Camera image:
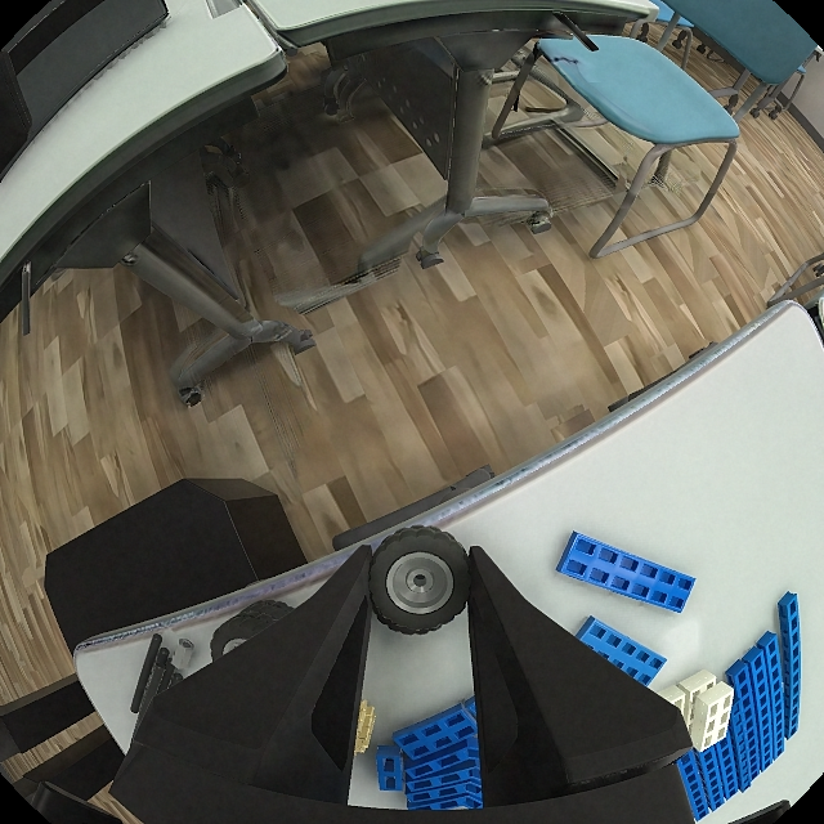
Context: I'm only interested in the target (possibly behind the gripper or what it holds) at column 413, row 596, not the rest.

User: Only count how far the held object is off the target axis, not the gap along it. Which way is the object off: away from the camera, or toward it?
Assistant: toward
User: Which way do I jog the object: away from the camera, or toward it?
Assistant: away
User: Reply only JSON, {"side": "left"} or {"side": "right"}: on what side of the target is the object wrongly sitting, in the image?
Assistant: {"side": "right"}
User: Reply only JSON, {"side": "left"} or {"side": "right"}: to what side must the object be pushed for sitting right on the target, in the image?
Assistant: {"side": "left"}
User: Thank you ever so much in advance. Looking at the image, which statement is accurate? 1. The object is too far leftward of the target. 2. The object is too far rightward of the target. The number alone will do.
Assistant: 2
